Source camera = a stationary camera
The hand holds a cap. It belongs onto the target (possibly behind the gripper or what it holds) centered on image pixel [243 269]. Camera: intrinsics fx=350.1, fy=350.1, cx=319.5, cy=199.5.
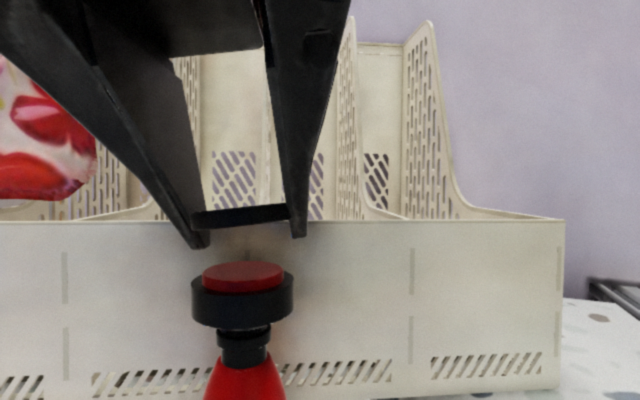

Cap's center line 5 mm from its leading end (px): x=243, y=211
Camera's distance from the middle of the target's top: 14.2 cm
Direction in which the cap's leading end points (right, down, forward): [0.11, 0.99, -0.02]
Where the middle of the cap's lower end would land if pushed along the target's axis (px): x=245, y=267
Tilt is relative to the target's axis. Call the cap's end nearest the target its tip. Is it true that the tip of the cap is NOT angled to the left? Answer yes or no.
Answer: yes
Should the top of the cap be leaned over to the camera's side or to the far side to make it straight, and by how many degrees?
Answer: To the camera's side, 6 degrees.
